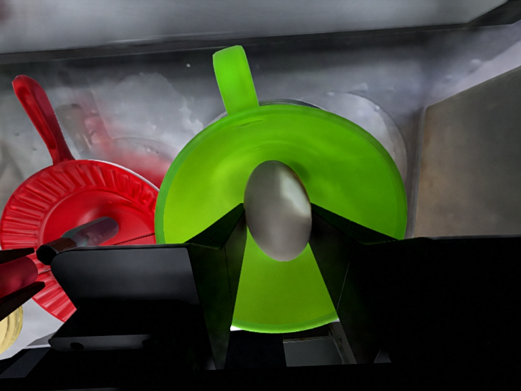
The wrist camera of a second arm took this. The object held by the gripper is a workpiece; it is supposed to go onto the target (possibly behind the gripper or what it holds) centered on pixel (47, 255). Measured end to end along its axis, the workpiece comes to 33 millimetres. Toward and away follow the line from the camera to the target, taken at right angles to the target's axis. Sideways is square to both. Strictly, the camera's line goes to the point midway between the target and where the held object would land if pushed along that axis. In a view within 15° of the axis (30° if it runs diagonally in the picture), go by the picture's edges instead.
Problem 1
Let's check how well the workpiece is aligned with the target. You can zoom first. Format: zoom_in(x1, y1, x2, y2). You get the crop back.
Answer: zoom_in(0, 220, 100, 320)
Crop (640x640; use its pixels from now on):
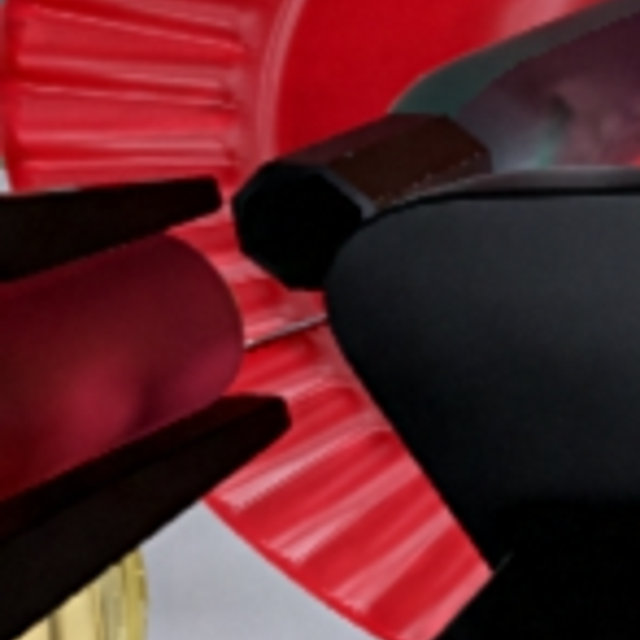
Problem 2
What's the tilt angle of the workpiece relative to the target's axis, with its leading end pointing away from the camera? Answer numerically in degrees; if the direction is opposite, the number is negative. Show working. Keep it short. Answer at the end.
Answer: If it were straight, the workpiece would be seen about 57° from end-on
It's seen about 67° from end-on
Its rear end leans 67 - 57 = 10° farther from the camera, so its leading end points closer to the camera
Final answer: -10
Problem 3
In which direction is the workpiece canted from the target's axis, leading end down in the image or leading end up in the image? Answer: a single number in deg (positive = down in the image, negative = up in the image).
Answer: 7
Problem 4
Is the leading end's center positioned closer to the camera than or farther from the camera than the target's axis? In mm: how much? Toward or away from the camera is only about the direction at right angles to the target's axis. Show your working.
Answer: Leading end at (174, 314), target at (307, 228)
Gap along the axis ≈ 9.7 mm
Pushed straight on, it lands at (283, 263)
Its miss has a component of 41.3 px farther from the camera
Scale that way ≈ 8.16 px/mm
Offset = 41.3 / 8.16 = 5.1 mm
Final answer: 5.1 mm farther
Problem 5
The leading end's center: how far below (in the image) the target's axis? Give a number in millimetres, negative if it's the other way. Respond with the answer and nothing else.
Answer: 2.4
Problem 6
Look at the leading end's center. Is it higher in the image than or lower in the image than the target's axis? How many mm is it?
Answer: 2.4 mm lower
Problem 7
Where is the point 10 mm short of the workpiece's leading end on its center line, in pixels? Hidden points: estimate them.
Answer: (22, 372)
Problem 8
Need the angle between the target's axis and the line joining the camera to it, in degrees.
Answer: 54
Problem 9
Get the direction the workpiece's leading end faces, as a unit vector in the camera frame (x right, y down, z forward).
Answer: [0.18, -0.15, 0.97]
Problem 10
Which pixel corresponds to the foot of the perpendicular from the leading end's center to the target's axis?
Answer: (199, 277)
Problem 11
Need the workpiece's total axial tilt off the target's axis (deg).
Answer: 12
